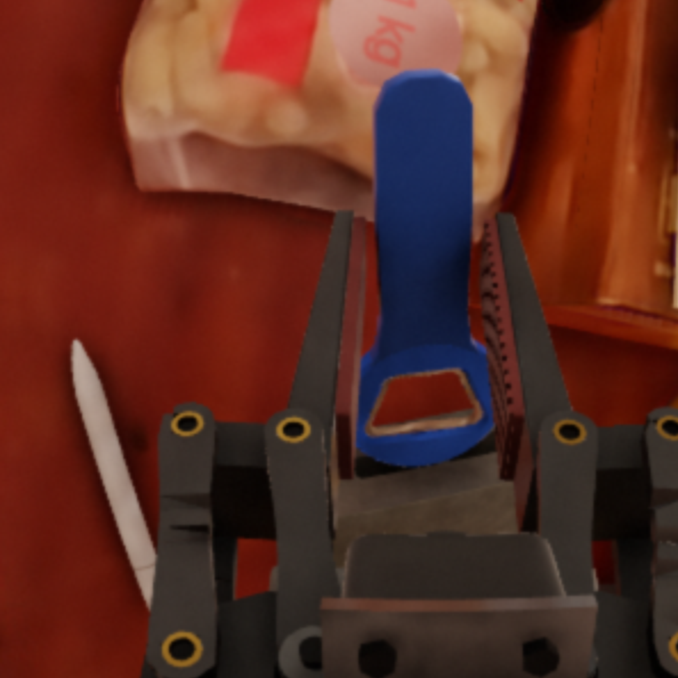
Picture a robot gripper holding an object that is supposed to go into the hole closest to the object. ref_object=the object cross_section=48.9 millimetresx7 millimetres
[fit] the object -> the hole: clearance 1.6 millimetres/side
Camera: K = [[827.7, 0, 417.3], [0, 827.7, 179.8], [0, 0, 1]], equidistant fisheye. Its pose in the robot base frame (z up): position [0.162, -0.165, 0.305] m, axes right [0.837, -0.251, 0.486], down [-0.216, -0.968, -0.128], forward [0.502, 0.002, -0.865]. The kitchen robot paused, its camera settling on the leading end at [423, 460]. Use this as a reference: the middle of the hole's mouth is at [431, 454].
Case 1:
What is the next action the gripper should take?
Turn the object 6° counterclockwise, as seen from its back end. Move the object 2.6 mm right and 10.0 mm farther from the camera. Then slide it straight in.
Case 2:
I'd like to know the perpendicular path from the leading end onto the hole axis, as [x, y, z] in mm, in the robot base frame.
[7.8, 3.2, -6.0]
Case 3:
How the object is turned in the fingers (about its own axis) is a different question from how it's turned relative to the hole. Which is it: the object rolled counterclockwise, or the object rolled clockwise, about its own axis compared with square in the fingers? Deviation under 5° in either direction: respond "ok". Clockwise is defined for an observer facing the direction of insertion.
Counterclockwise
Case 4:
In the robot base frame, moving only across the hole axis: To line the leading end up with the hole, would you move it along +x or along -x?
+x
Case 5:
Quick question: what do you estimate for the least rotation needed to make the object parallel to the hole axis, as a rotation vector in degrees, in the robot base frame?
[0, 1, -1]
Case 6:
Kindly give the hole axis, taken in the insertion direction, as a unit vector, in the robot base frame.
[0.00, -0.88, -0.47]
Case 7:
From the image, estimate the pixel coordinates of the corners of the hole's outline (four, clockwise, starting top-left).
[350, 458], [500, 429], [511, 448], [357, 479]
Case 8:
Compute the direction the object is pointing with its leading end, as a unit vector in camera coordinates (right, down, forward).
[0.00, 0.91, 0.42]
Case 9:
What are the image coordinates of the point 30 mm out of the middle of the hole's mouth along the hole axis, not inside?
[433, 383]
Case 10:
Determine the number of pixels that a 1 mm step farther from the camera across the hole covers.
2.1
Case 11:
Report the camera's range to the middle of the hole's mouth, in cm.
27.5 cm
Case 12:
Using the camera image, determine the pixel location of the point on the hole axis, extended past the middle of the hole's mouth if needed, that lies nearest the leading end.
[432, 439]
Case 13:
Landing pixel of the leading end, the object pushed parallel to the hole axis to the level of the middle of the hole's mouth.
[423, 475]
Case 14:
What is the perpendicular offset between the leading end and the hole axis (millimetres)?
10.4
